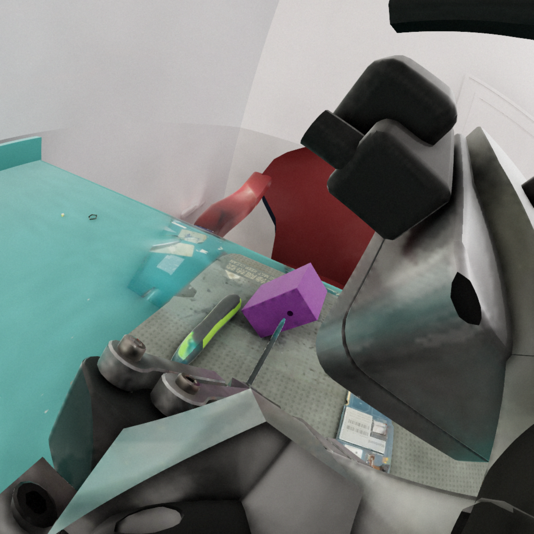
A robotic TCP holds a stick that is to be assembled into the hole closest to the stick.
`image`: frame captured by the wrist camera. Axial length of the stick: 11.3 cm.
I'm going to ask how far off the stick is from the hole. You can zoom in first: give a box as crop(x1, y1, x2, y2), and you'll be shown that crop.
crop(230, 290, 330, 390)
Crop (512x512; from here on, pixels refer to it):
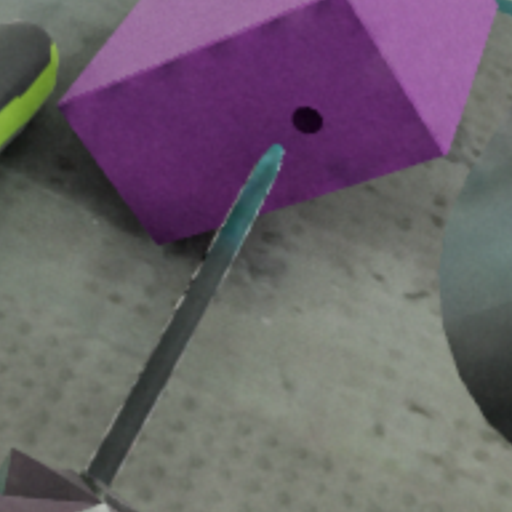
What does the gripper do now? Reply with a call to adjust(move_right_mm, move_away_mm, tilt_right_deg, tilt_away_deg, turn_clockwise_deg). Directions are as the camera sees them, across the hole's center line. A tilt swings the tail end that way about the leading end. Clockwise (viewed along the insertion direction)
adjust(1.9, -2.1, 0, -10, 0)
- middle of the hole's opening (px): [307, 120]
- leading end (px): [277, 148]
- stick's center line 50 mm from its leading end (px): [130, 419]
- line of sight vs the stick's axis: 51 deg
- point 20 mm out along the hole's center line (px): [265, 200]
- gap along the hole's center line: 6 mm
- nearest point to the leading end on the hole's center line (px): [294, 145]
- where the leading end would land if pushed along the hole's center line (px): [290, 124]
